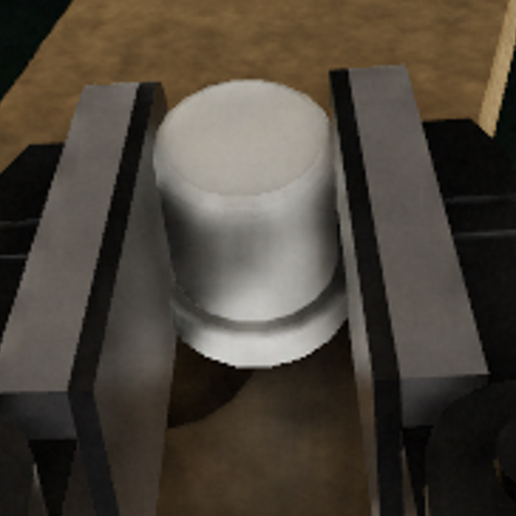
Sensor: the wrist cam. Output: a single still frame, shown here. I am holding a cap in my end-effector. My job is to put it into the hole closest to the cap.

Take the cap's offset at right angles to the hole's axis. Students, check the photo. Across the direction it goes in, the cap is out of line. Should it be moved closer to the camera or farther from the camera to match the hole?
Closer
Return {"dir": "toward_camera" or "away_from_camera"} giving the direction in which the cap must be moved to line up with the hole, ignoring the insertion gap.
{"dir": "toward_camera"}
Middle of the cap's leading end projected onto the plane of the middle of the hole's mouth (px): (258, 303)
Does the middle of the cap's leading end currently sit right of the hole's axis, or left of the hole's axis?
Right
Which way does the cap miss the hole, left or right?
right
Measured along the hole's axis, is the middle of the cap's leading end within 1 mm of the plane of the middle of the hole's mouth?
No
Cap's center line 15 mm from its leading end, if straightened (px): (249, 181)
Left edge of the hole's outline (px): (56, 342)
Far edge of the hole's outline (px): (152, 239)
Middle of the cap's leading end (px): (257, 281)
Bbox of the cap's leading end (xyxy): [159, 207, 355, 369]
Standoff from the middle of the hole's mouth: 3.7 mm
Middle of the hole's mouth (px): (161, 326)
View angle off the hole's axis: 31°
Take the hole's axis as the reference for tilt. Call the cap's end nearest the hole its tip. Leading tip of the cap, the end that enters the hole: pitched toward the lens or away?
Toward the lens
